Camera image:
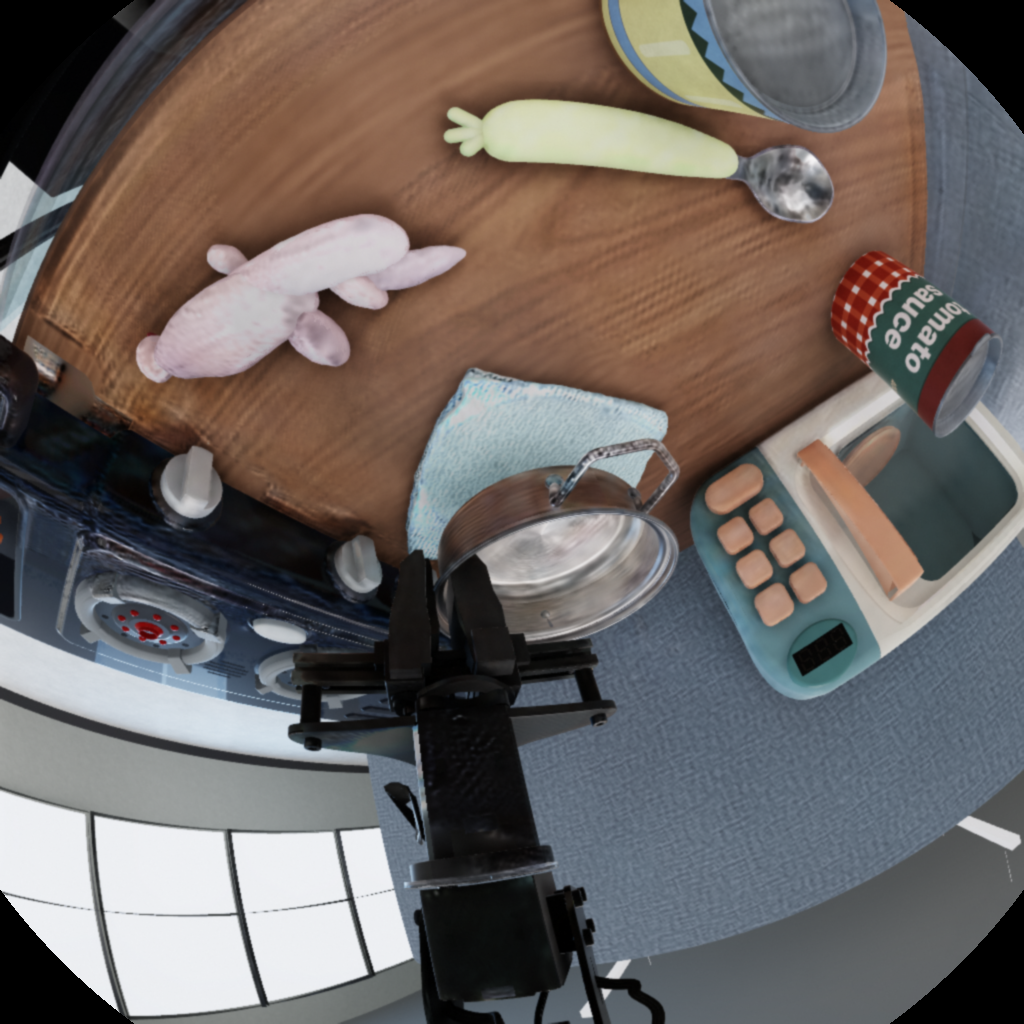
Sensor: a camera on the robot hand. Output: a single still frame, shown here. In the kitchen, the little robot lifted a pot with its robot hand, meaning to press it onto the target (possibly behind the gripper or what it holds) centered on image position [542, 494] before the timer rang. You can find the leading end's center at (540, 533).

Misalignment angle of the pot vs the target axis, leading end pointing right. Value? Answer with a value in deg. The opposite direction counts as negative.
3
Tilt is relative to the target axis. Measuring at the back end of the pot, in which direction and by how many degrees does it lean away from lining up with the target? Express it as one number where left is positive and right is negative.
+3°
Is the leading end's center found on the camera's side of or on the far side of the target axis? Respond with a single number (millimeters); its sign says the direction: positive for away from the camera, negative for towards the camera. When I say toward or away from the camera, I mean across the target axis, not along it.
-16.6
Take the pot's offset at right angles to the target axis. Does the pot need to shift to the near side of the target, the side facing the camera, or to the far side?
far
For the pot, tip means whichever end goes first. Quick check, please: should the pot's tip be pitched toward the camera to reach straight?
Yes
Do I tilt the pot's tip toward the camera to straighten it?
Yes.
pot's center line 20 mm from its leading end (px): (551, 571)
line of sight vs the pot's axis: 54°
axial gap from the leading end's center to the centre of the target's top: 33.1 mm
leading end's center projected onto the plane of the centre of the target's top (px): (520, 479)
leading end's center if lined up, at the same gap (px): (563, 546)
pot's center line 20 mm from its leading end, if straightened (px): (554, 571)
